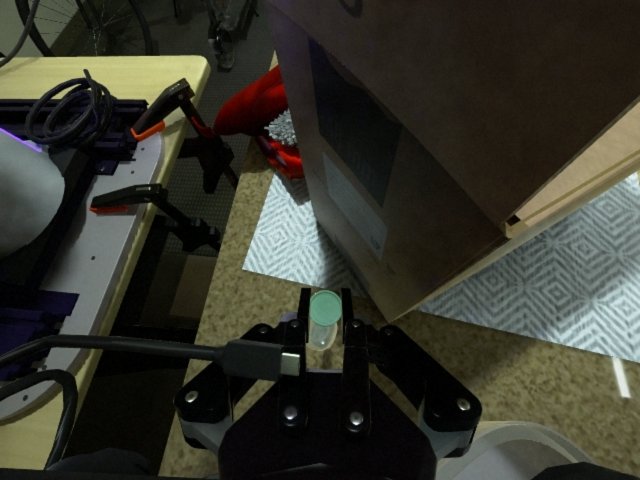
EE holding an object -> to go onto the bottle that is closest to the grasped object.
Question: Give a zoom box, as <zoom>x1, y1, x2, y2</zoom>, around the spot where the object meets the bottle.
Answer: <zoom>270, 260, 370, 360</zoom>
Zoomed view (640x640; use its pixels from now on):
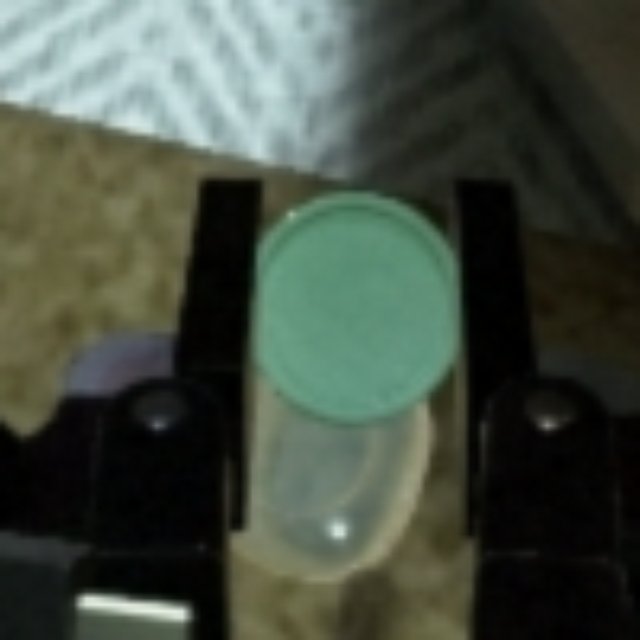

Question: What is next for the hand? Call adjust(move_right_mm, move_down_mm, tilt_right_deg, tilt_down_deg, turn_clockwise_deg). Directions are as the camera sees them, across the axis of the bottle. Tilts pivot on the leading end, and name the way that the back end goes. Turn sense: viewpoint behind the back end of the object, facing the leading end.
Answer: adjust(-8.4, 12.3, -4, -1, 0)
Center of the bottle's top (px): (296, 436)
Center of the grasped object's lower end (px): (352, 322)
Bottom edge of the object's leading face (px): (352, 428)
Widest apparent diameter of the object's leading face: 207 px
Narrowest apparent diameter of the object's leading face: 200 px
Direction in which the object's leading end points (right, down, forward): [0.01, 0.35, 0.94]

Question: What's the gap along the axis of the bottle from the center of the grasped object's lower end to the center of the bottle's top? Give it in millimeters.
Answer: Hard to tell from nearly end-on: roughly 4 to 27 mm. A side view would help.
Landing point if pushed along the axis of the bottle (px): (361, 337)
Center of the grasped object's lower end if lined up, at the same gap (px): (282, 429)
